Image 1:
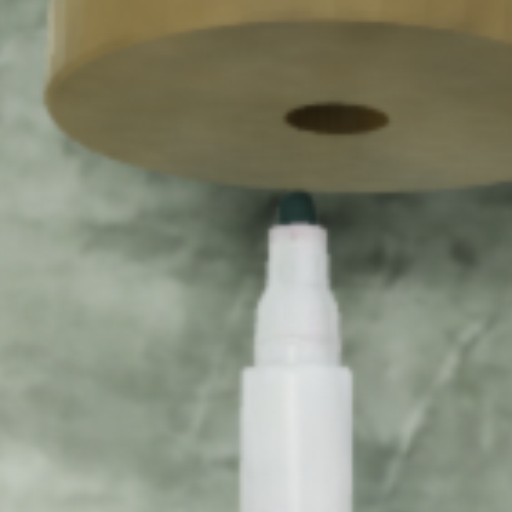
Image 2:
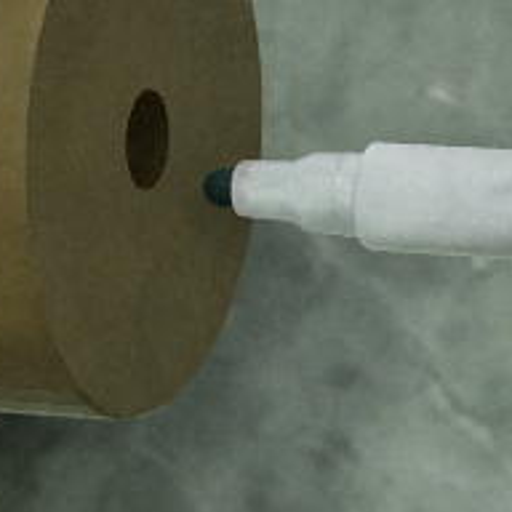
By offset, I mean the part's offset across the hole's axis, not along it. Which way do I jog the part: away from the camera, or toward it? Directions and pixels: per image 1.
toward

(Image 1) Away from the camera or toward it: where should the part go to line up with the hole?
Toward it

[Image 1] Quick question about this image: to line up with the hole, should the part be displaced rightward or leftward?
It should be displaced rightward.
